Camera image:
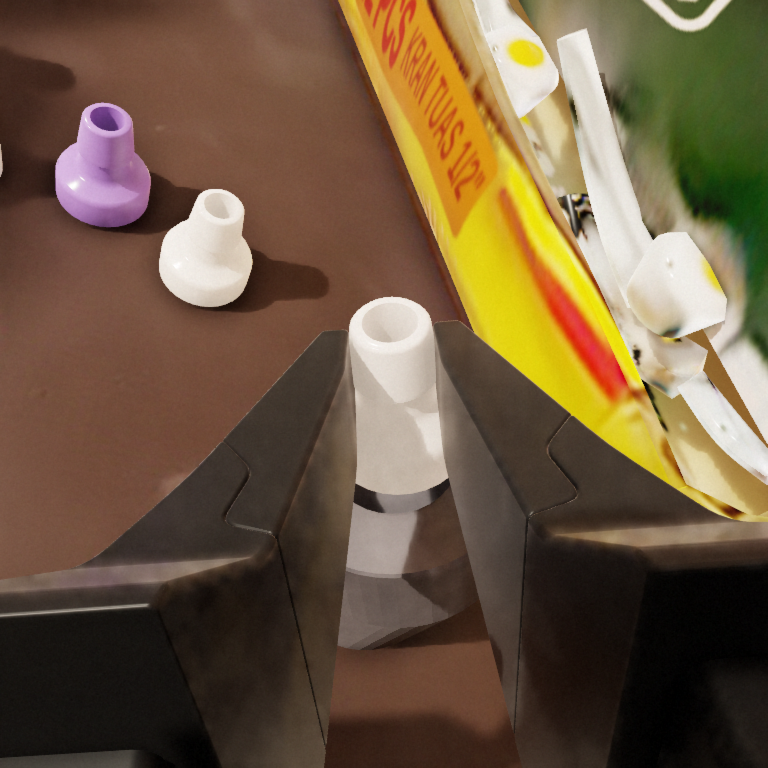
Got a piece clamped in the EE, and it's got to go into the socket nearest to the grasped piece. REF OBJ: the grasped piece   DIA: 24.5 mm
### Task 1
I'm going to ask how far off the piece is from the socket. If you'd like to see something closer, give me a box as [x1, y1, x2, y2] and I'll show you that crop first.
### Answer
[200, 270, 610, 680]
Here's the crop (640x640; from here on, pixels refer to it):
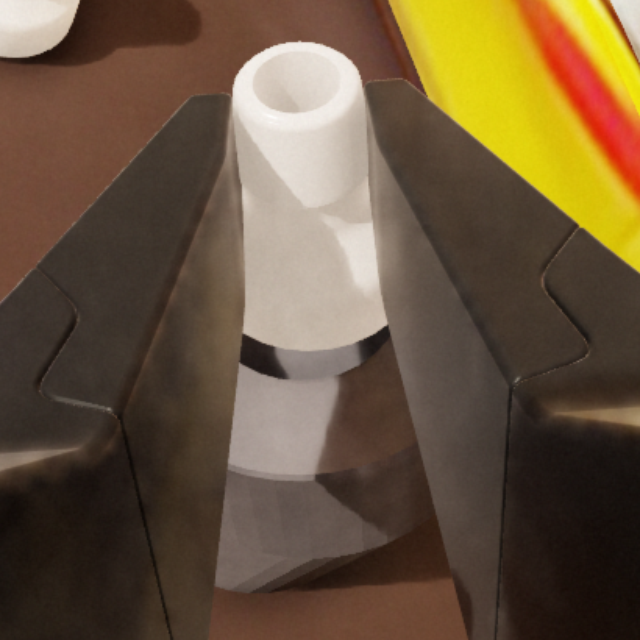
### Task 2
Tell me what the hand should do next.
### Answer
Shift the piece 1.4 mm to the left and 9.1 mm further from the camera. Then guide it straight in.
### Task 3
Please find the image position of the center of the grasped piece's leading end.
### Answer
x=312, y=261
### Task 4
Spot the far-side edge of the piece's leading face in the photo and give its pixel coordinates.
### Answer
x=303, y=179
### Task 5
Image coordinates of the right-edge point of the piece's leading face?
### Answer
x=420, y=251
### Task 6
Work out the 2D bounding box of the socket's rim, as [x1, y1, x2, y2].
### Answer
[204, 213, 403, 380]
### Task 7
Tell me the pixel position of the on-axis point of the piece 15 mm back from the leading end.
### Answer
x=304, y=174
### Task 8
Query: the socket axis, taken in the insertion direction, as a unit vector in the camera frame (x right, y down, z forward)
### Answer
[0.07, 0.63, 0.77]
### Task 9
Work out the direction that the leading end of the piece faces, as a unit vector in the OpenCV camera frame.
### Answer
[0.07, 0.65, 0.75]
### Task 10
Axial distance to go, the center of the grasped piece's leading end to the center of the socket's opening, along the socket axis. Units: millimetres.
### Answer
19.6 mm
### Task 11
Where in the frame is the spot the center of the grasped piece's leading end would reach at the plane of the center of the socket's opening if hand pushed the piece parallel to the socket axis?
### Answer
x=320, y=350
